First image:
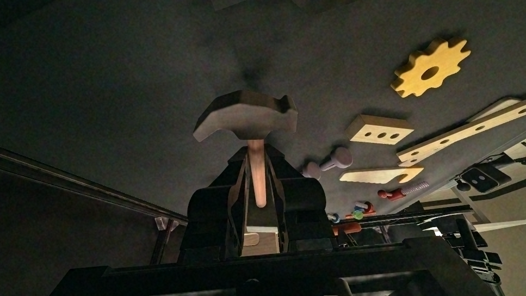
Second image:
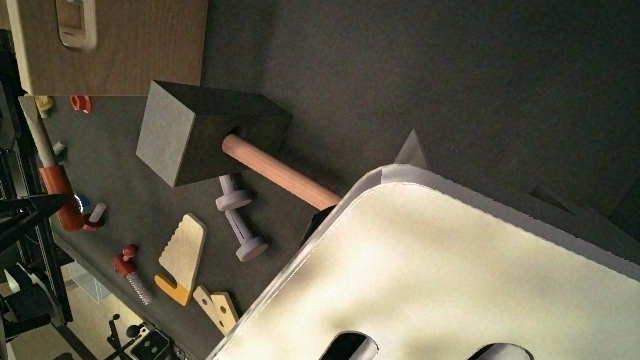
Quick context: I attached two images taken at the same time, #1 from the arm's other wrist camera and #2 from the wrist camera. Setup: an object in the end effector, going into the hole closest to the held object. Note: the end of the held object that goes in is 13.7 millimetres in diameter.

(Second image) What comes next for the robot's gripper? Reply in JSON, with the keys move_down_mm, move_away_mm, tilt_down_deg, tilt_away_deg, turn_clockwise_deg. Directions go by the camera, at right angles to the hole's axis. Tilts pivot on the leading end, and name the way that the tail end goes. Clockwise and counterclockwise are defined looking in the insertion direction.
{"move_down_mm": -5.6, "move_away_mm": 6.7, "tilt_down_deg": 7, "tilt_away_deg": -4, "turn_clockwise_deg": 0}
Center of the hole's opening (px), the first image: (260, 197)
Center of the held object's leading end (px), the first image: (261, 203)
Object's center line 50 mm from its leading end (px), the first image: (259, 183)
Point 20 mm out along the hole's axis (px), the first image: (260, 192)
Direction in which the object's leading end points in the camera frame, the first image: [0.03, 0.69, 0.72]
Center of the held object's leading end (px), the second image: (228, 142)
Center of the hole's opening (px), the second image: (235, 136)
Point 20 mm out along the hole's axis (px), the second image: (256, 152)
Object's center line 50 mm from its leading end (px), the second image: (291, 179)
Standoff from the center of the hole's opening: 3 mm
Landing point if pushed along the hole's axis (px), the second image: (225, 139)
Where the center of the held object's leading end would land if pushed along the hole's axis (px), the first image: (261, 203)

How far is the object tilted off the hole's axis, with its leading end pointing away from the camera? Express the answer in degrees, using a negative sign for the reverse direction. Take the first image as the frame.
-6.4

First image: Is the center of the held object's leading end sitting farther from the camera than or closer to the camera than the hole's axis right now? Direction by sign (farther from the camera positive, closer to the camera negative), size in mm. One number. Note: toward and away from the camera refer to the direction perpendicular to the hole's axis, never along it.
-9

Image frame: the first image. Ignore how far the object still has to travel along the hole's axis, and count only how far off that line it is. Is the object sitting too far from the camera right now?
No
